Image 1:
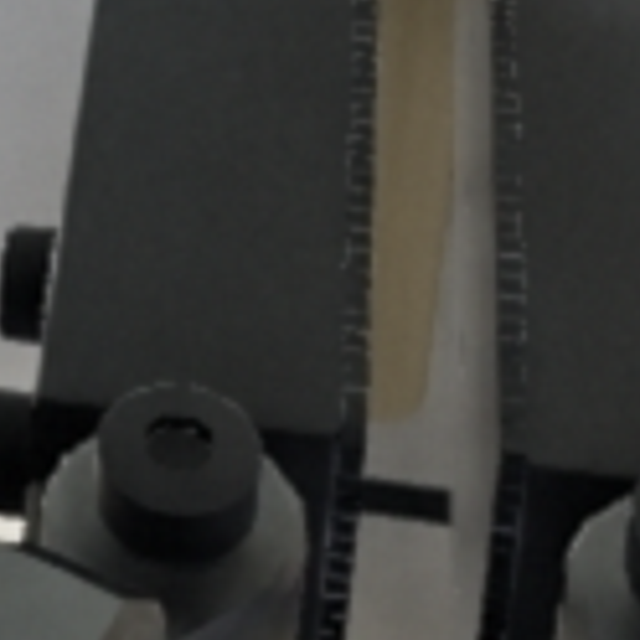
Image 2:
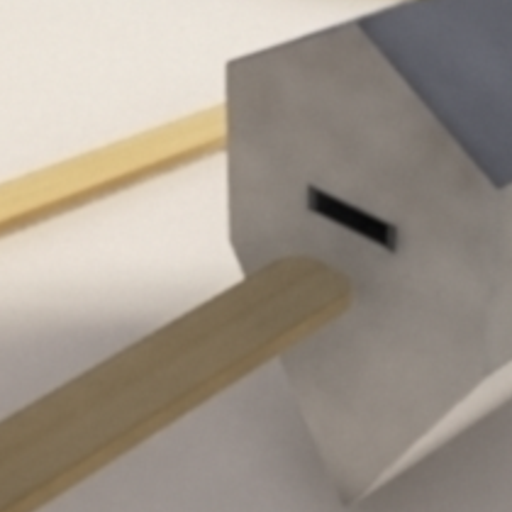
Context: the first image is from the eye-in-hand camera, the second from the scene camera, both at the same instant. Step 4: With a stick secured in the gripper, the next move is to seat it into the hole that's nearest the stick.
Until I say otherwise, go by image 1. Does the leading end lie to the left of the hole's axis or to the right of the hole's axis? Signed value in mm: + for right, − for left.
-5
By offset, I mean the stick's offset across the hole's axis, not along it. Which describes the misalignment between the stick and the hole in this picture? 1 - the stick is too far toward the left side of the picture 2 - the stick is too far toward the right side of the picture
1
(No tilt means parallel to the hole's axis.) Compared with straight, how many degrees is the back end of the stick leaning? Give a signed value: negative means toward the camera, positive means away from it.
+5°
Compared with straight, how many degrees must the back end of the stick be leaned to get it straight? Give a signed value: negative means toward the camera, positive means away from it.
-5°
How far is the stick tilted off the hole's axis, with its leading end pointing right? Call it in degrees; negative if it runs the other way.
1
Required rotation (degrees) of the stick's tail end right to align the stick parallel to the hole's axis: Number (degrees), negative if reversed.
1
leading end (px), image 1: (353, 408)
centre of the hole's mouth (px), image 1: (420, 503)
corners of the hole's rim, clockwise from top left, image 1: (348, 476), (493, 498), (493, 530), (347, 508)
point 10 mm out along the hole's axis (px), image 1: (434, 405)
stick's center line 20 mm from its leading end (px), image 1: (378, 177)
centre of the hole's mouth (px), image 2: (351, 217)
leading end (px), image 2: (330, 273)
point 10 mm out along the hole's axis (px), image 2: (272, 255)
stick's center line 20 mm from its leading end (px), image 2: (153, 381)
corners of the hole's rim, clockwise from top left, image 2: (315, 189), (388, 224), (387, 246), (315, 210)
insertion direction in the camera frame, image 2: [0.57, -0.36, 0.74]
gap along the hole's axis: 8 mm
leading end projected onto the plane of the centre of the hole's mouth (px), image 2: (389, 243)
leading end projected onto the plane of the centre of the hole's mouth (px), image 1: (344, 482)
